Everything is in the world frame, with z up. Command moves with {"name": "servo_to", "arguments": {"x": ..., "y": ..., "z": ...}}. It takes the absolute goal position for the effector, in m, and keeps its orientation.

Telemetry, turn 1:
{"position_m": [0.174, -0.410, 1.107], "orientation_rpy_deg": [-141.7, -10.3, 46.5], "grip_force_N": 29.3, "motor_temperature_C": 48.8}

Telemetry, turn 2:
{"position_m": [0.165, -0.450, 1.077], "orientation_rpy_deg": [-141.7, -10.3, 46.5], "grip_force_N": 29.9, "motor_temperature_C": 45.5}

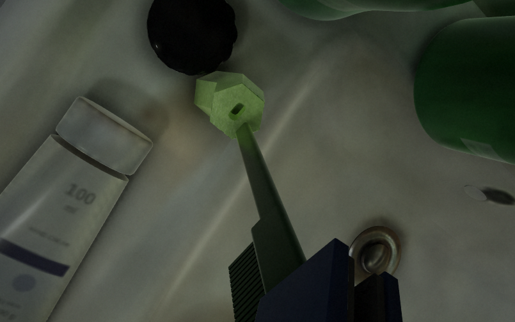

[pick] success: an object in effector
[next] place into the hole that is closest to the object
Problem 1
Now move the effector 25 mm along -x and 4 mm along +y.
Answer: {"name": "servo_to", "arguments": {"x": 0.140, "y": -0.446, "z": 1.077}}
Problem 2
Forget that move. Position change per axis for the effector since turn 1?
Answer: [-0.009, -0.040, -0.030]
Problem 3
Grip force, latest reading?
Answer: 29.9 N
